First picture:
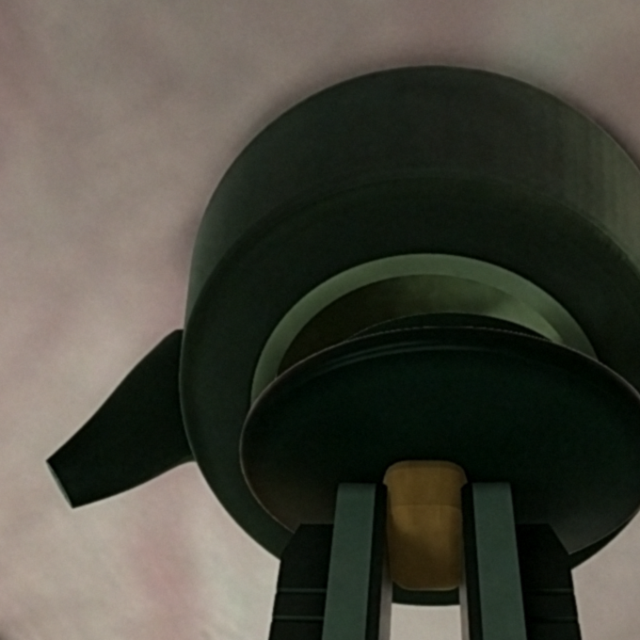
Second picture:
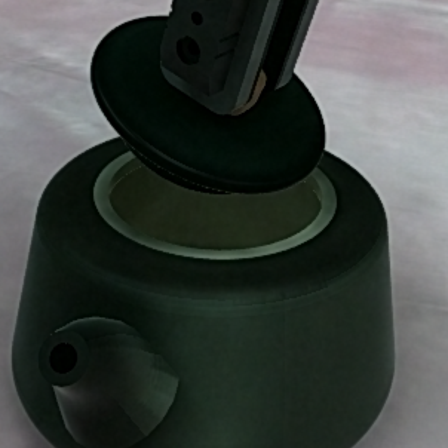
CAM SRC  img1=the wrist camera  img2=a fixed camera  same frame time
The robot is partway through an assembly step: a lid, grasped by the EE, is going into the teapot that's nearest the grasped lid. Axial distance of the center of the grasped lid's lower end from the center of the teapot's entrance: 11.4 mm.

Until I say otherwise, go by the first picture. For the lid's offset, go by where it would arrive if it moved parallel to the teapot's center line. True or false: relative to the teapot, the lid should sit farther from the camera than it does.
True
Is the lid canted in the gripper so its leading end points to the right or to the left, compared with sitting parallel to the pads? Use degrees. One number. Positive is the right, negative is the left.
1
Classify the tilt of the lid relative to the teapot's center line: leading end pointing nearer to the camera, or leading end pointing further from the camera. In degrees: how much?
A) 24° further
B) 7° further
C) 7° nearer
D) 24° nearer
D
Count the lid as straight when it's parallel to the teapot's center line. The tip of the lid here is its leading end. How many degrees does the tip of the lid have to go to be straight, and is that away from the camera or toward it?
24°, away from the camera
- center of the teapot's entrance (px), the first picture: (427, 419)
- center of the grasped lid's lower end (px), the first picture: (447, 401)
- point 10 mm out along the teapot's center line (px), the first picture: (426, 452)
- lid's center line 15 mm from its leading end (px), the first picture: (448, 486)
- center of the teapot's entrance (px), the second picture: (216, 189)
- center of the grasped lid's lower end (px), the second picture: (195, 131)
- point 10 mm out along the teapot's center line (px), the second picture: (219, 153)
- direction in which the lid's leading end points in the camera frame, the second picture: [-0.42, 0.74, 0.52]
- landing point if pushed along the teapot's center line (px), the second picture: (193, 171)
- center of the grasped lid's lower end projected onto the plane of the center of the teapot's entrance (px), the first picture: (447, 367)
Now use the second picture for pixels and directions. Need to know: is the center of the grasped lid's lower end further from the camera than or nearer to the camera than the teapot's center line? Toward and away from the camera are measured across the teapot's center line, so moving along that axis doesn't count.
further
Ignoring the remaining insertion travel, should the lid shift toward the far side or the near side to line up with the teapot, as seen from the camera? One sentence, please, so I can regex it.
It should shift toward the near side.
